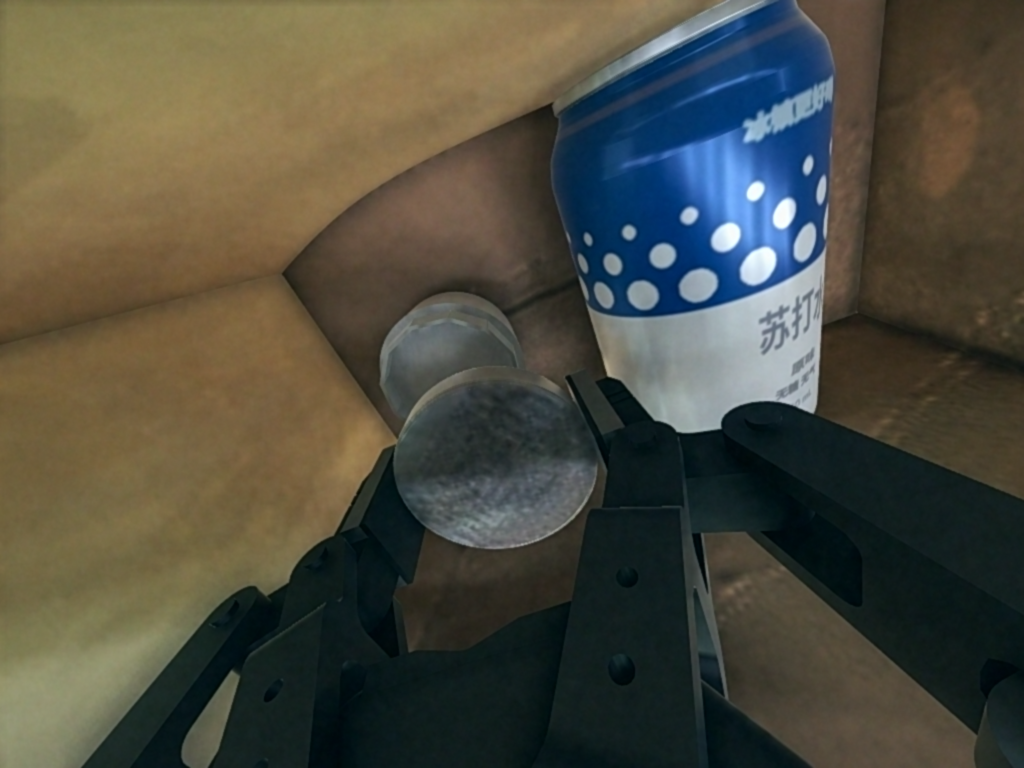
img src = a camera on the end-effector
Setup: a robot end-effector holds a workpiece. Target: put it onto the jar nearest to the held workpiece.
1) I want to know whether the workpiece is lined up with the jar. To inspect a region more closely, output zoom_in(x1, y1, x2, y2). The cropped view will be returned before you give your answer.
zoom_in(320, 220, 740, 640)
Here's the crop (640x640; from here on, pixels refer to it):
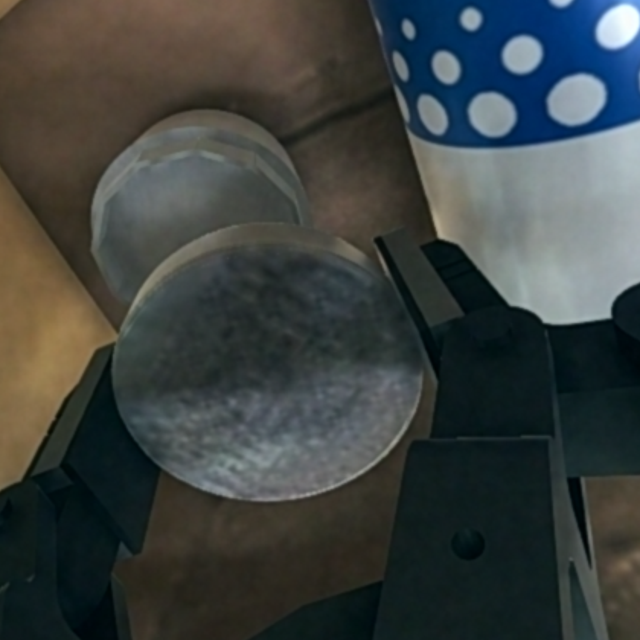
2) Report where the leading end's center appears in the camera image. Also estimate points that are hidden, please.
[269, 352]
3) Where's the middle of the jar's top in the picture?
[200, 251]
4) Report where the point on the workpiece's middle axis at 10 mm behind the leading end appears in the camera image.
[269, 383]
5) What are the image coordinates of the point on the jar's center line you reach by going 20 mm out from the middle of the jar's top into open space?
[191, 301]
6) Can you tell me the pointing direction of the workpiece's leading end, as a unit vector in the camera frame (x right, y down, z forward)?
[-0.04, -0.39, 0.92]
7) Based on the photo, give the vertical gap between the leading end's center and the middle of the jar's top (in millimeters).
26.7 mm
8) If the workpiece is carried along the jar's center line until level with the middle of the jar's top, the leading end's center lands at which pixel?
[267, 280]
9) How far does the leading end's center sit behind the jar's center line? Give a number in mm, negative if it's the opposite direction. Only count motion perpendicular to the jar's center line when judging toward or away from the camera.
6.5
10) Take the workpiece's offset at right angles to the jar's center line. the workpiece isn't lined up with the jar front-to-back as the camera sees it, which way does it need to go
forward, toward the camera
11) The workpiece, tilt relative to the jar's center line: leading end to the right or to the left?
Right
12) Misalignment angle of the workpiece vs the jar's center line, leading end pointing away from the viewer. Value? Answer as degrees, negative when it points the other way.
7
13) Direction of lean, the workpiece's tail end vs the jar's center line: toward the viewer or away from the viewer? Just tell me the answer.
Toward
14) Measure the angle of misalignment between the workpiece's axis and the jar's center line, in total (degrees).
7°
